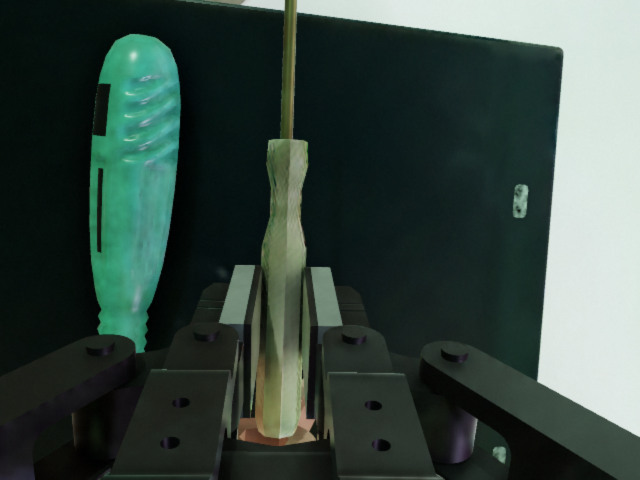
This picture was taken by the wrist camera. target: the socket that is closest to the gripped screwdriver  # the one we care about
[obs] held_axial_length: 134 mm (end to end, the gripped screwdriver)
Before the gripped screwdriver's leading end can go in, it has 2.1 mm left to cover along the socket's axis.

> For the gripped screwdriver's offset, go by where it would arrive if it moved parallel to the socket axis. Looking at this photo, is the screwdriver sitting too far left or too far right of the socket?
It's sitting too far right.
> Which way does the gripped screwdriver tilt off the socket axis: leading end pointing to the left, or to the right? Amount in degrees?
Right, 4°
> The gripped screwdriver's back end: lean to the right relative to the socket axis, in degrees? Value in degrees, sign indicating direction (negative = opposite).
-4
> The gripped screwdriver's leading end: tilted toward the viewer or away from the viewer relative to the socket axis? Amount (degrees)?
Toward, 2°
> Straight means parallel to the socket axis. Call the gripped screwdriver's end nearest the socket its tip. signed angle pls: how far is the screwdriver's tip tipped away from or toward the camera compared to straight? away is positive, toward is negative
-2°
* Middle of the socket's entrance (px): (264, 437)
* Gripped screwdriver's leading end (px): (277, 430)
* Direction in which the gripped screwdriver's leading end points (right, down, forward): [-0.03, 1.00, 0.06]
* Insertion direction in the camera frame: [-0.11, 0.99, 0.08]
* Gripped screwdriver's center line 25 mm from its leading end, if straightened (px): (287, 337)
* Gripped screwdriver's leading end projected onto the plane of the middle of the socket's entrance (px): (276, 438)
